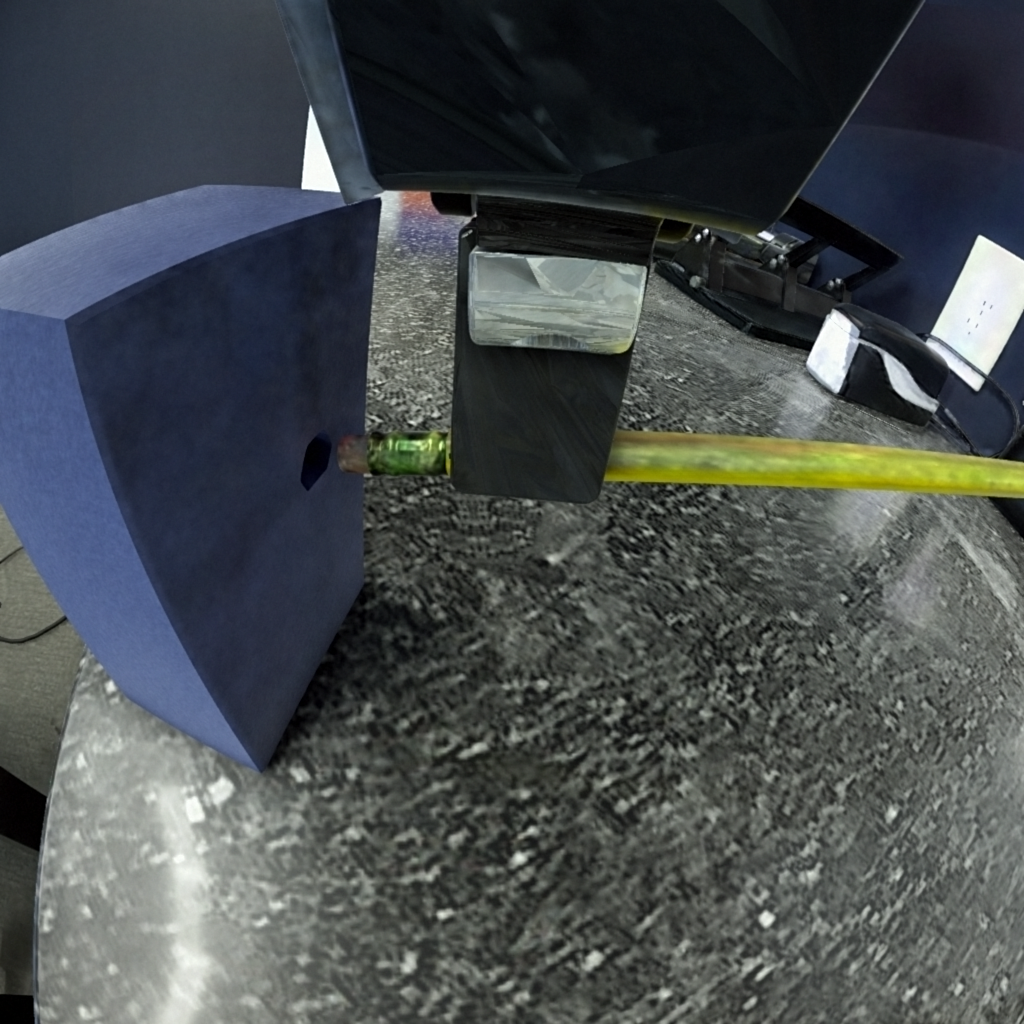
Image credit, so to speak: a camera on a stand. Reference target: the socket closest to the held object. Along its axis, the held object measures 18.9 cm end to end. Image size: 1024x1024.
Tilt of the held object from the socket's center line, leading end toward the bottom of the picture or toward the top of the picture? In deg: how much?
down, 16°
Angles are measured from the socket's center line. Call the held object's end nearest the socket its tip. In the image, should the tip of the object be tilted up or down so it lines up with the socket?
up
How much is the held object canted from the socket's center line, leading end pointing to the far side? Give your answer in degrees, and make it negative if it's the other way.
1
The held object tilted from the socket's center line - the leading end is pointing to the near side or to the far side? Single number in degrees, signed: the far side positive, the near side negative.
1
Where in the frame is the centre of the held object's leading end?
(342, 454)
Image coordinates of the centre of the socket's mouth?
(316, 461)
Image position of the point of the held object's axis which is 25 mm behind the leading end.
(495, 453)
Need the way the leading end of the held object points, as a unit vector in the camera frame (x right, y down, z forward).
[-1.00, -0.02, 0.05]
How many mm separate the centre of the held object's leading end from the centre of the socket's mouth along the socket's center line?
4.1 mm
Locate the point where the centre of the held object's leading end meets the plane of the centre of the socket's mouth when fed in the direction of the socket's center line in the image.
(321, 447)
